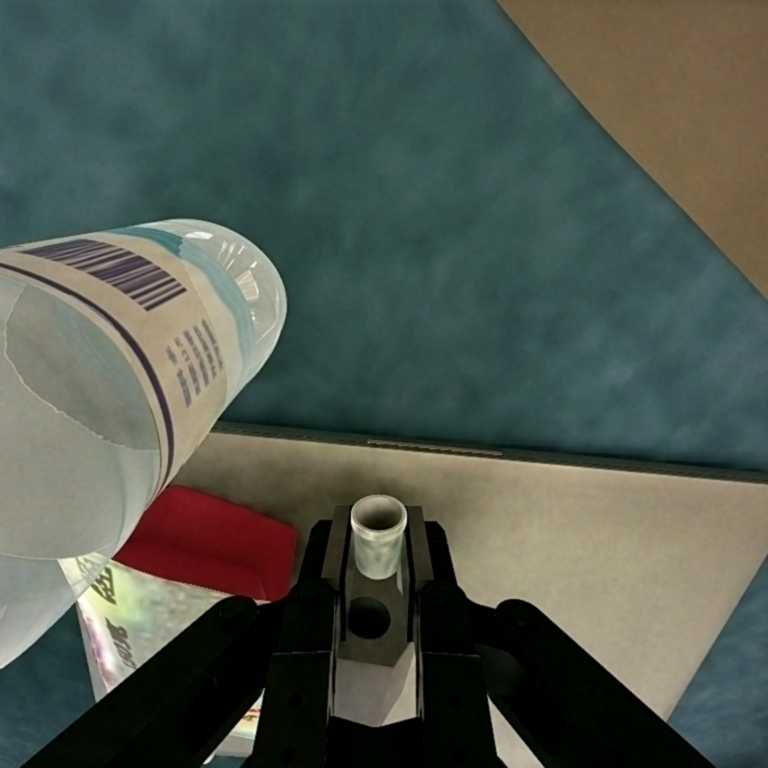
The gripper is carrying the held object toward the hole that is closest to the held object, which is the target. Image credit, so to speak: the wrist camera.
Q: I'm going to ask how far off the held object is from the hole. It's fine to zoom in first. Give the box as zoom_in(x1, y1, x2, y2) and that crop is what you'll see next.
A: zoom_in(230, 480, 450, 700)
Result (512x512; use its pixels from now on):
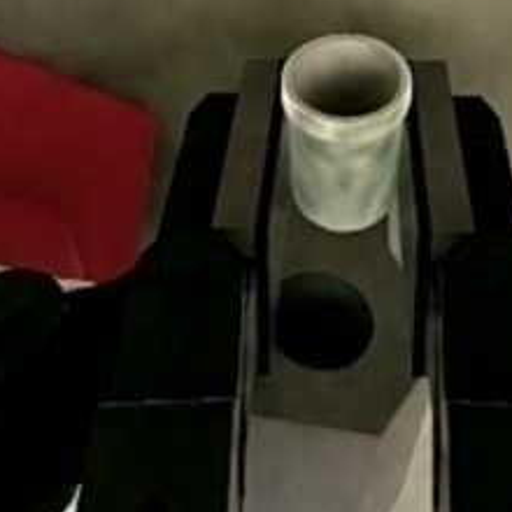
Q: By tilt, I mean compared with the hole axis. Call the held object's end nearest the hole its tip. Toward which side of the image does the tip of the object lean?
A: Right
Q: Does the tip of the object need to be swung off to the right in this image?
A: No.
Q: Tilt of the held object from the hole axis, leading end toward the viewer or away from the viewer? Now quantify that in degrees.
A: 4° away
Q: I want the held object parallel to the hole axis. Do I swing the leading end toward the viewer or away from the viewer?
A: toward
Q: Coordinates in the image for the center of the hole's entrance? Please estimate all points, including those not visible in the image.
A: (319, 318)
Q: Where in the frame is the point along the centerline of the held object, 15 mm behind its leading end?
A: (345, 115)
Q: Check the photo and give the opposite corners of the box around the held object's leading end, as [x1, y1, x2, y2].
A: [293, 154, 395, 237]
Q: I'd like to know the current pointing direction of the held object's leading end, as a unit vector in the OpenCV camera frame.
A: [-0.02, 0.89, 0.45]
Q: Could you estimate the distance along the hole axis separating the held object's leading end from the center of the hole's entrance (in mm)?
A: 25.2
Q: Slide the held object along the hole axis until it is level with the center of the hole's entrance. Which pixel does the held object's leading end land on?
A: (316, 317)
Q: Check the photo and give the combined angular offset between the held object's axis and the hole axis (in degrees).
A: 9
